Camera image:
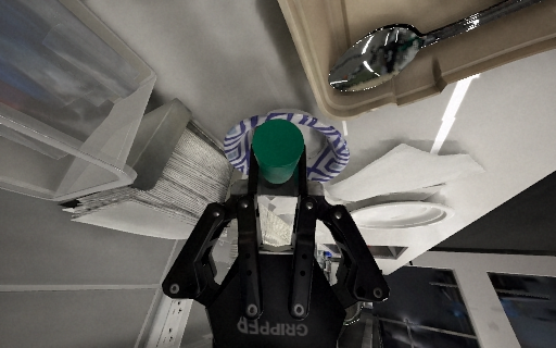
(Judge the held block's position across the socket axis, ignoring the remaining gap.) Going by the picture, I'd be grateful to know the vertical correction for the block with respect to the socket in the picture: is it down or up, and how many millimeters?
Up, 2 mm
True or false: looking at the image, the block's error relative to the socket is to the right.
True
